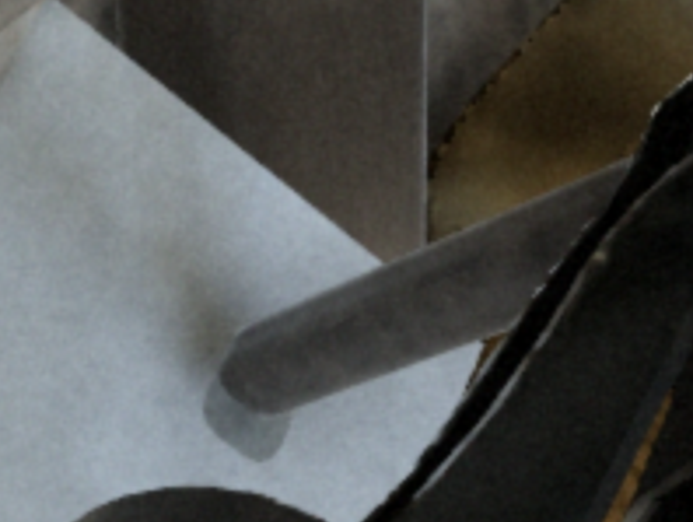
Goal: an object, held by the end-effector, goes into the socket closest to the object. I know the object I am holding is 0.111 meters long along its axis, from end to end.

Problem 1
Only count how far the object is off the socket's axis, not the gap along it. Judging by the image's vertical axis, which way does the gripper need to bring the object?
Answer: Down

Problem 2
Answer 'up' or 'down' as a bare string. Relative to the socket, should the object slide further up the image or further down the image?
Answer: down
